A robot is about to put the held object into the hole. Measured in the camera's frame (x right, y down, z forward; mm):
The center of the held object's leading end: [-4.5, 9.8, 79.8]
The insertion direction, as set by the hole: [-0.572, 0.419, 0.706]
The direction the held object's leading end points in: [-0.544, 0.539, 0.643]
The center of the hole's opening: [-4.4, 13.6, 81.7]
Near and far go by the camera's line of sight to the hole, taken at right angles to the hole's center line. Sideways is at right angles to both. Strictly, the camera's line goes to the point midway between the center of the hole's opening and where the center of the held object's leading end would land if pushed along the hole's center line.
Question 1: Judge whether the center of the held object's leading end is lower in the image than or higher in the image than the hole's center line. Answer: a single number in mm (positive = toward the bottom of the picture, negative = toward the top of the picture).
-3
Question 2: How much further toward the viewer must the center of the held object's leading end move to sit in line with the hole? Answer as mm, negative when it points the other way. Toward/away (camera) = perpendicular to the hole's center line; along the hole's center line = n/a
0
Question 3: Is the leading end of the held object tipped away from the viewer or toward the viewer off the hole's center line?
toward
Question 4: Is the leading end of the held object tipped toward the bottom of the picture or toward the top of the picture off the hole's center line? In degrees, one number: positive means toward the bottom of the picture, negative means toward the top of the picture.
7
